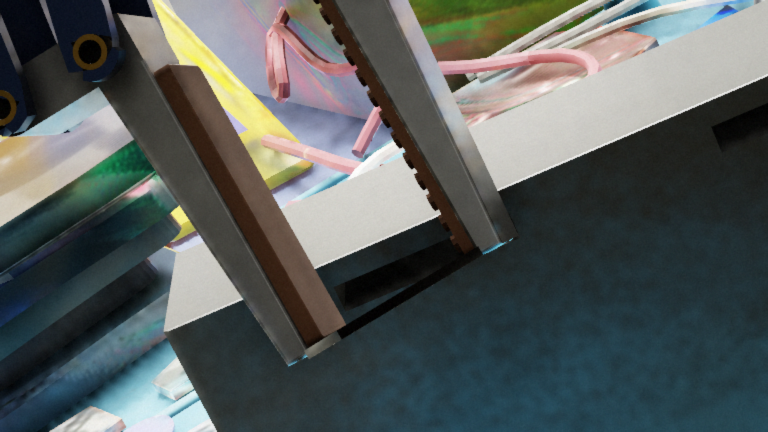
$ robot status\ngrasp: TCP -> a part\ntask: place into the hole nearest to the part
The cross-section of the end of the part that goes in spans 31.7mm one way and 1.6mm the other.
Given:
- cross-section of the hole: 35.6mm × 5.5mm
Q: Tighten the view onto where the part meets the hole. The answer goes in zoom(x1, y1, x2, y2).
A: zoom(260, 112, 580, 432)
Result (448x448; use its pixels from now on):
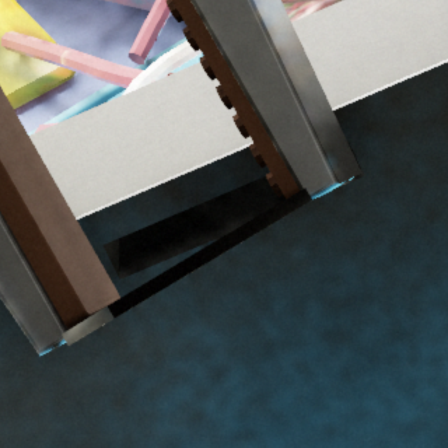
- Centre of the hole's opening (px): x=233, y=210
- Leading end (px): x=240, y=235
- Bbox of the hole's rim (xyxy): [102, 141, 364, 279]
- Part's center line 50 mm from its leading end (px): x=177, y=272
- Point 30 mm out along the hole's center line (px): x=244, y=303
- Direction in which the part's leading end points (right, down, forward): [0.17, -0.06, 0.98]
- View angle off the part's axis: 10 deg
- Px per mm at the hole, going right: 7.5
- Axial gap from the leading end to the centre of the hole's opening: 4.5 mm
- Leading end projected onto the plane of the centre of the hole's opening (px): x=239, y=222
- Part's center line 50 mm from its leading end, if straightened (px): x=260, y=402
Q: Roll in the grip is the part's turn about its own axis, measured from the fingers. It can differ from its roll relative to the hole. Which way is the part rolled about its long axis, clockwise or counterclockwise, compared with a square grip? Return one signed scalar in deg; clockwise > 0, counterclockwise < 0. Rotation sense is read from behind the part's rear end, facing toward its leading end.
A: -1
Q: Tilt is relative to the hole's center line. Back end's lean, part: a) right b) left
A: b
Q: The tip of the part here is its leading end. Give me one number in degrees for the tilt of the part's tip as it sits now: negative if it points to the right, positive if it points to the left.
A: -9°
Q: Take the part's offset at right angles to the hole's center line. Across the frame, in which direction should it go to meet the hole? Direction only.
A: left
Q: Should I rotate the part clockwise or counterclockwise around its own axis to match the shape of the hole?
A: Clockwise
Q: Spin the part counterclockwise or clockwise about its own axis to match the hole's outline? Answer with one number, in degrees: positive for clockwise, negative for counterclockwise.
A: 9
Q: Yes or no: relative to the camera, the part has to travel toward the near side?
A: Yes
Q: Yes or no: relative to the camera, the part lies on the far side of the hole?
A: Yes
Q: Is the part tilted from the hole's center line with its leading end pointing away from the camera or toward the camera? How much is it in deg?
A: Away, 19 deg
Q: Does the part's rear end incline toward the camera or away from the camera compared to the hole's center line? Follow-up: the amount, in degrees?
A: Toward, 19 deg
